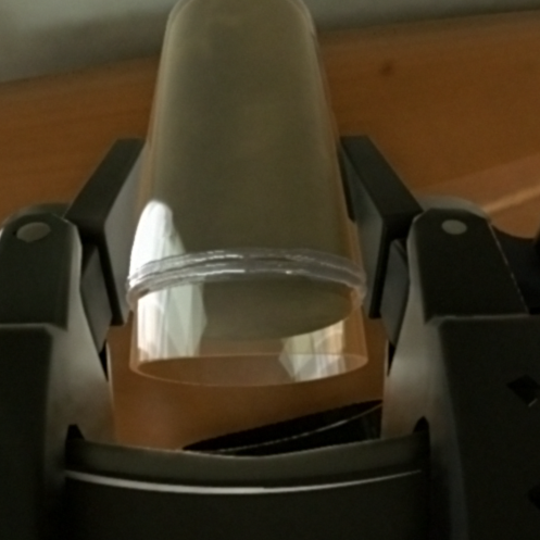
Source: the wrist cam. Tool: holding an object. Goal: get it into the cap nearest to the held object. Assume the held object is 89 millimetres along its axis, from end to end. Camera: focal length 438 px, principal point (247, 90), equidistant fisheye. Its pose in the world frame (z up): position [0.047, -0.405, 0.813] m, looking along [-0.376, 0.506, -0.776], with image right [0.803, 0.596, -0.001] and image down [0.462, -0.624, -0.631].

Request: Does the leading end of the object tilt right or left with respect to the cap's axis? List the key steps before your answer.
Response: Leading end at (249, 373)
50 mm back along its center line: (242, 142)
If it were straight, that would be at (196, 135)
The difference has a component of 44.1 px right
At about 4.55 px/mm, that's 44.1 / 4.55 = 9.7 mm
Its back end leans asin(9.7 / 50) = 11° that way, so its leading end points left
=> left

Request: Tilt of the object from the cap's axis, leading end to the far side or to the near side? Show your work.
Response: If it were straight, the object would be seen about 93° from end-on
It's seen about 98° from end-on
Its back end leans 98 - 93 = 5° to the far side, so its leading end points to the near side
=> near side

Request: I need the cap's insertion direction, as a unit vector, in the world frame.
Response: [0.76, -0.65, 0.01]

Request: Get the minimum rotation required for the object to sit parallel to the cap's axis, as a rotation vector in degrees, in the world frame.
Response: [3, 4, 11]

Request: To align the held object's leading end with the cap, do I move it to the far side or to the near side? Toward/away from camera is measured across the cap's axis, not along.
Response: far side
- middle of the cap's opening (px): (283, 428)
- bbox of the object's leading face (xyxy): [129, 352, 368, 386]
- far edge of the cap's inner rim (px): (280, 421)
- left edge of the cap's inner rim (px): (182, 447)
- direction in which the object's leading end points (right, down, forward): [0.03, 0.71, -0.71]
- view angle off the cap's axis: 85°

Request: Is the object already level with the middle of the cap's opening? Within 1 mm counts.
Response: no
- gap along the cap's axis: 12.7 mm
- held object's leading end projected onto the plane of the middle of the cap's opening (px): (267, 442)
